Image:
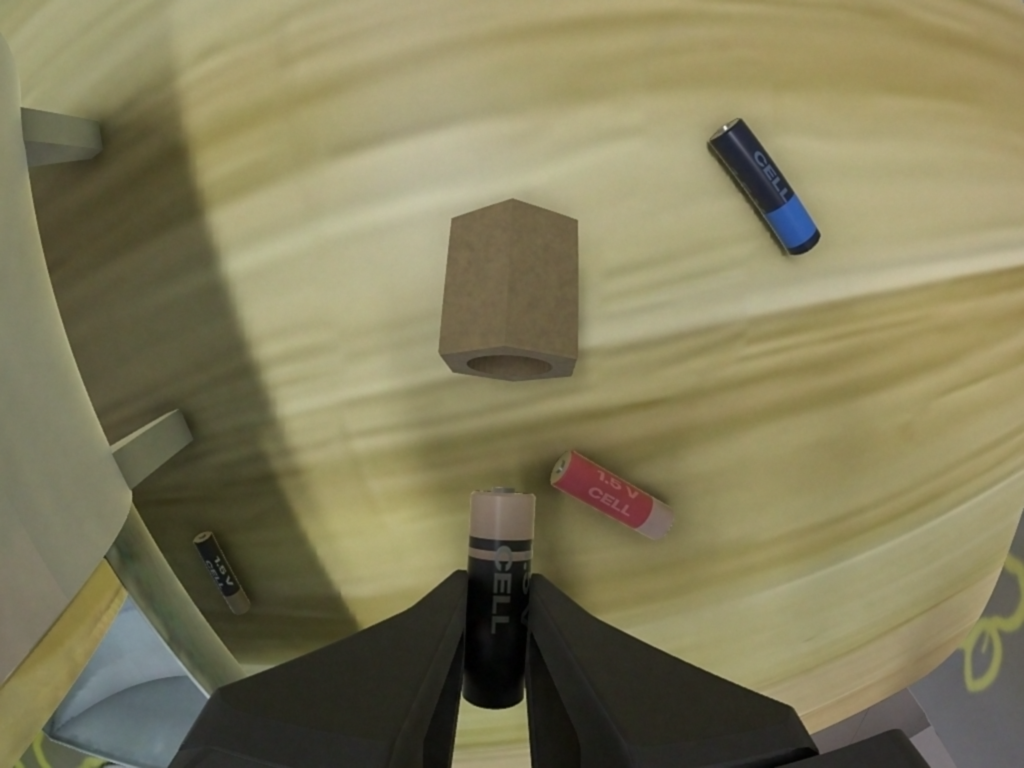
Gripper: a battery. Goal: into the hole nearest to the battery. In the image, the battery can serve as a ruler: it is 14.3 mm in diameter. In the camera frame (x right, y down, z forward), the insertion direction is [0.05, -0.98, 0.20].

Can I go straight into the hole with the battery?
Yes. It's lined up and straight, so push it straight in.

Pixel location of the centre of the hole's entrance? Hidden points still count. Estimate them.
[509, 366]

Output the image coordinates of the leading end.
[503, 487]

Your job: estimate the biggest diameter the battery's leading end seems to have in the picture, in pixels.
63

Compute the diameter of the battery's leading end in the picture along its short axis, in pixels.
1

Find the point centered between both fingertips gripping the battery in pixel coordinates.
[497, 593]

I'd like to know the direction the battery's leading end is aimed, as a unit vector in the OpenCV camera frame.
[0.05, -0.98, 0.20]

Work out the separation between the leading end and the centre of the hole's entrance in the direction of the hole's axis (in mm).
27.6

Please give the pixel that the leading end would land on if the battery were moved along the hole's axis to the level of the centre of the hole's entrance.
[509, 366]

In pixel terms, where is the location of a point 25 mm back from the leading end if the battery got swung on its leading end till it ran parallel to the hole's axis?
[498, 597]
